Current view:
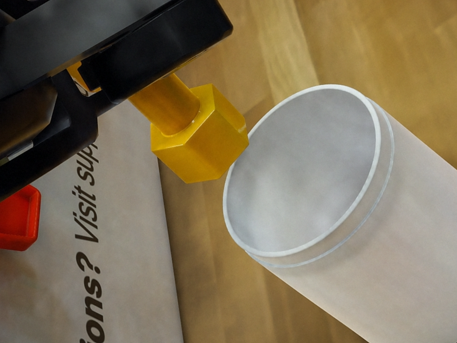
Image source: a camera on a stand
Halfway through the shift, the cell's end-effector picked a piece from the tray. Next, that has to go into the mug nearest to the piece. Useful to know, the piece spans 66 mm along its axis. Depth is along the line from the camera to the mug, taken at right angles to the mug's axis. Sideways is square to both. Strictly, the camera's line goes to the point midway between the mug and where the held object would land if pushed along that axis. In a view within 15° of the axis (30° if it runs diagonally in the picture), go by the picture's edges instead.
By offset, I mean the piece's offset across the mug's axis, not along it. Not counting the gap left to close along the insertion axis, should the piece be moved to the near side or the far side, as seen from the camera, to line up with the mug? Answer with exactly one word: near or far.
near
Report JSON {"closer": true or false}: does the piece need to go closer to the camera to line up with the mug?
{"closer": true}
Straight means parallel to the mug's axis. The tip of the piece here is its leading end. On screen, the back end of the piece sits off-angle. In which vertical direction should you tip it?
Down
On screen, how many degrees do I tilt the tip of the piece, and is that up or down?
7°, up
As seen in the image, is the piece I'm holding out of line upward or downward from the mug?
downward
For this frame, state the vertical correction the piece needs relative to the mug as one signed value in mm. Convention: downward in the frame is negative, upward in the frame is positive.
+11.8 mm
